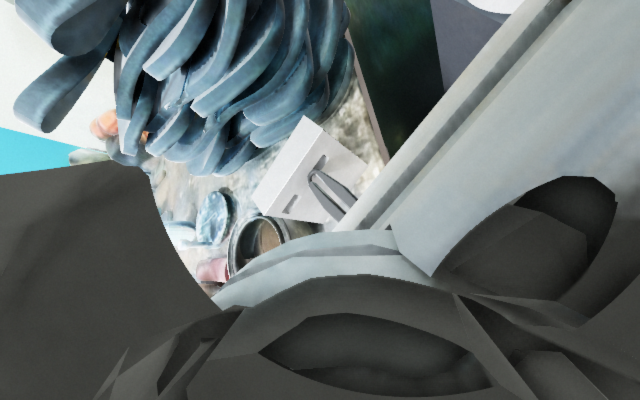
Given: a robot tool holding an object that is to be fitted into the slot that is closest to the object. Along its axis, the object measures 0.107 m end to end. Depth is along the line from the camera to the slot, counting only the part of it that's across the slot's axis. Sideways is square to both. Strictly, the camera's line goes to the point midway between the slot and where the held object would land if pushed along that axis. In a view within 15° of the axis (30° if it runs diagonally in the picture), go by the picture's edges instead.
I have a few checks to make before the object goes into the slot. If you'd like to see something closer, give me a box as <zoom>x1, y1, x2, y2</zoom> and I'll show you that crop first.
<zoom>270, 130, 370, 230</zoom>
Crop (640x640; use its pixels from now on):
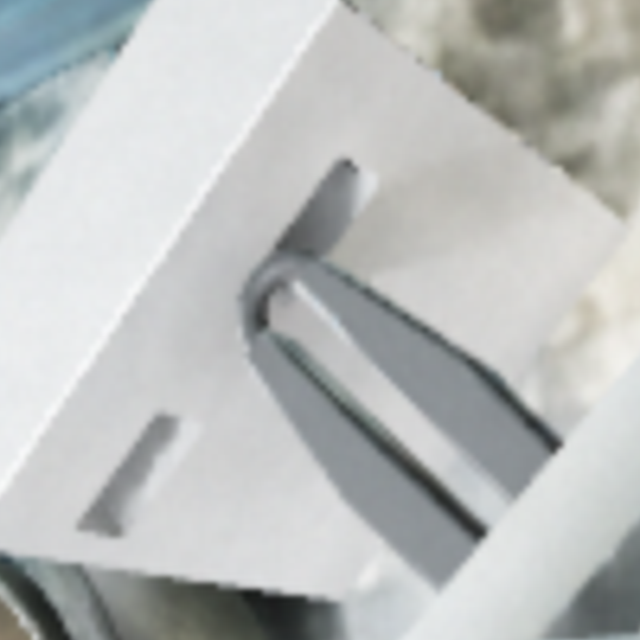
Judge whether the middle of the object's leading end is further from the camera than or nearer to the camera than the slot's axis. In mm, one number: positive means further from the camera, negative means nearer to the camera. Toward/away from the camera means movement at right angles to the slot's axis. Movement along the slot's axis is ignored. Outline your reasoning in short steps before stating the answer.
Leading end at (253, 272), slot at (313, 234)
Gap along the axis ≈ 1.1 mm
Pushed straight in, it lands at (248, 267)
Its miss has a component of 25.1 px nearer to the camera
Scale that way ≈ 4.96 px/mm
Offset = 25.1 / 4.96 = 5.1 mm
=> -5.1
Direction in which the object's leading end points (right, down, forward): [-0.57, -0.61, 0.56]
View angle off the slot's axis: 51°
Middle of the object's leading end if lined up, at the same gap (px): (318, 239)
